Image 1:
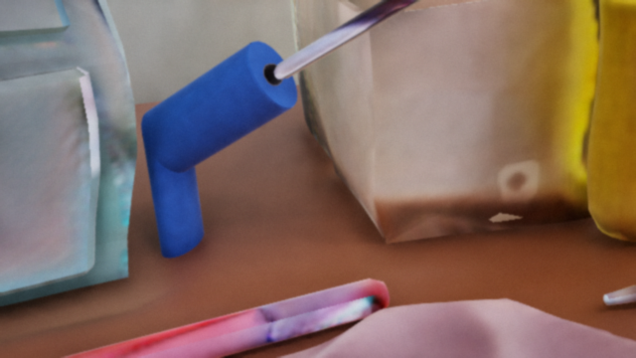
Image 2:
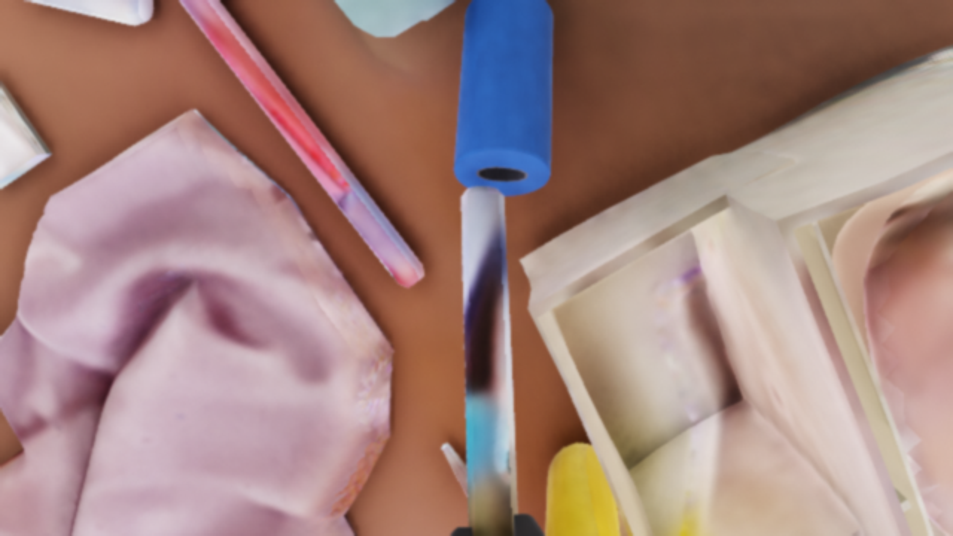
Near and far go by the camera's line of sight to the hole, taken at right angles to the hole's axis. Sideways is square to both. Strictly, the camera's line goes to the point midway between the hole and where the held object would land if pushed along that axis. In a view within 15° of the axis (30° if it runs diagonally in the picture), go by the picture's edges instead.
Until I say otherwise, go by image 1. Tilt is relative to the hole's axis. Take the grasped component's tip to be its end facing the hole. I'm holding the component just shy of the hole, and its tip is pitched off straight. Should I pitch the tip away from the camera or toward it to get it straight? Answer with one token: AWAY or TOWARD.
AWAY
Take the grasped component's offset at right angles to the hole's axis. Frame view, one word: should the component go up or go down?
up
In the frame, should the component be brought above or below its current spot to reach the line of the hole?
Above
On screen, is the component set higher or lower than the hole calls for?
lower
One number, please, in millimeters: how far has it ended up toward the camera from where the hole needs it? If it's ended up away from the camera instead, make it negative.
+4.0 mm
